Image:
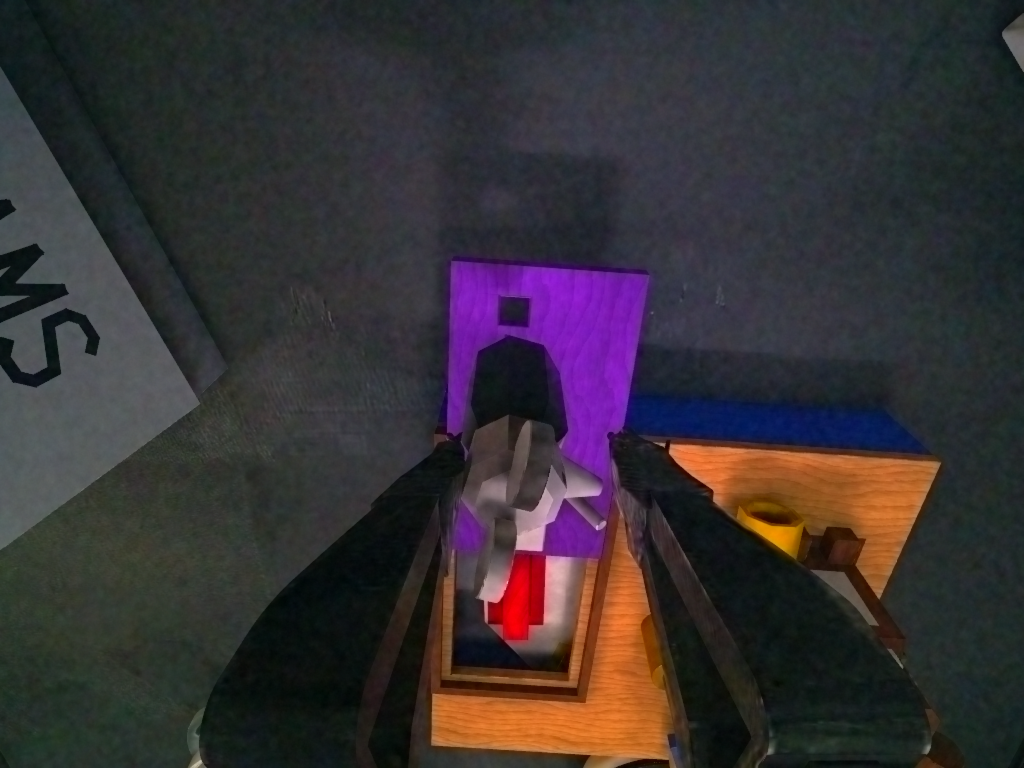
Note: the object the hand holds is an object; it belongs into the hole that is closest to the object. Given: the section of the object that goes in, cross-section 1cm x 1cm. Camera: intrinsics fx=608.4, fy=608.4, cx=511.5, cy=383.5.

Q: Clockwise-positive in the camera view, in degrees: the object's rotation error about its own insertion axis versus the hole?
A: 12°
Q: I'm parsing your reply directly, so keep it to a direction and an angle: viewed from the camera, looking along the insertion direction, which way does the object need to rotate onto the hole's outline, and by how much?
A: counterclockwise 12°
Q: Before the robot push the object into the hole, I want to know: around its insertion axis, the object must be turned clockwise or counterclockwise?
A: Counterclockwise
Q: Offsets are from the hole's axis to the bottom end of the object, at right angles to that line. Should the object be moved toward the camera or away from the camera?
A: toward the camera
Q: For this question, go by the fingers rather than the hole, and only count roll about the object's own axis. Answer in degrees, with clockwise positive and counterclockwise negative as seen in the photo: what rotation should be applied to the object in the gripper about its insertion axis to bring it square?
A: -18°
